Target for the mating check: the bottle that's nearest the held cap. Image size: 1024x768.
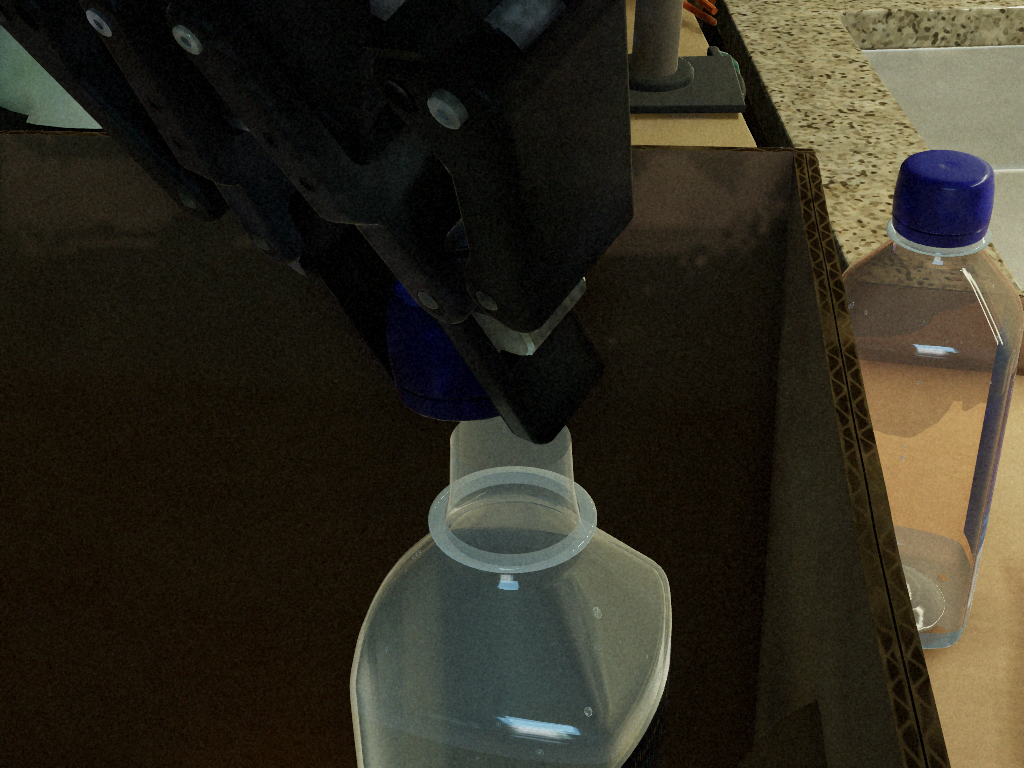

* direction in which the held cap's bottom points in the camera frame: [0.10, 0.88, 0.47]
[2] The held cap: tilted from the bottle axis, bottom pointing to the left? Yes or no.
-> no
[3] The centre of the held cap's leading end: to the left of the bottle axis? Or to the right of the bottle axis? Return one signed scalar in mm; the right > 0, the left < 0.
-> -6.4
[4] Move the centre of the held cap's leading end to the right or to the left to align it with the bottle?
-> right
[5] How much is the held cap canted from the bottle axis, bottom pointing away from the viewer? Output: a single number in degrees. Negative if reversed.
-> -4
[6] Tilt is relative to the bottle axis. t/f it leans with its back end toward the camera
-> false
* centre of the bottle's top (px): (510, 439)
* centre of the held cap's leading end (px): (475, 384)
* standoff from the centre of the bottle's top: 5.9 mm
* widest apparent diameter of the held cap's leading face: 155 px
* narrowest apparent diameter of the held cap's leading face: 72 px
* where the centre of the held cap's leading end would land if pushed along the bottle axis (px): (476, 409)
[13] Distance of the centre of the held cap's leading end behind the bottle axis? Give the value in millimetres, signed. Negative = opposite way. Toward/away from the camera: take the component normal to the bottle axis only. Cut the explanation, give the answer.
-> 10.4
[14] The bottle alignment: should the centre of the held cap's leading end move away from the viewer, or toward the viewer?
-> toward
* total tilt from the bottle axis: 6 deg
